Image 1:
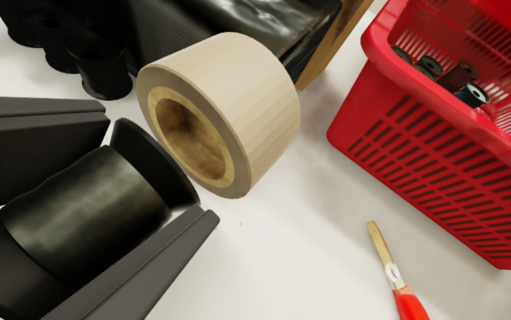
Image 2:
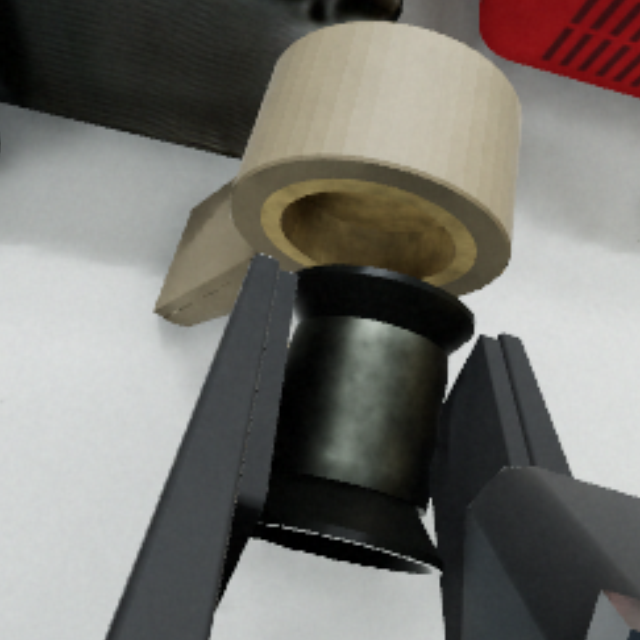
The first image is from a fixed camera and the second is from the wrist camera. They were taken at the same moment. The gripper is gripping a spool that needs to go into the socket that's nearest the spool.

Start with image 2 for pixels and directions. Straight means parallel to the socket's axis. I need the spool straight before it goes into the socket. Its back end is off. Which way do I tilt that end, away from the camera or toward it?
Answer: Toward the camera.

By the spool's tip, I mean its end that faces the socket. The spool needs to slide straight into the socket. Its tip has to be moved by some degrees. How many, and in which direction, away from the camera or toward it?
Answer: 2.6 degrees, away from the camera.

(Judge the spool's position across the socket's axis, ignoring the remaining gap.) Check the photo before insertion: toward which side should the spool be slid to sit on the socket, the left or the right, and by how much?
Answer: The left, 4.3 mm

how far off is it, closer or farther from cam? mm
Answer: closer, 5.4 mm
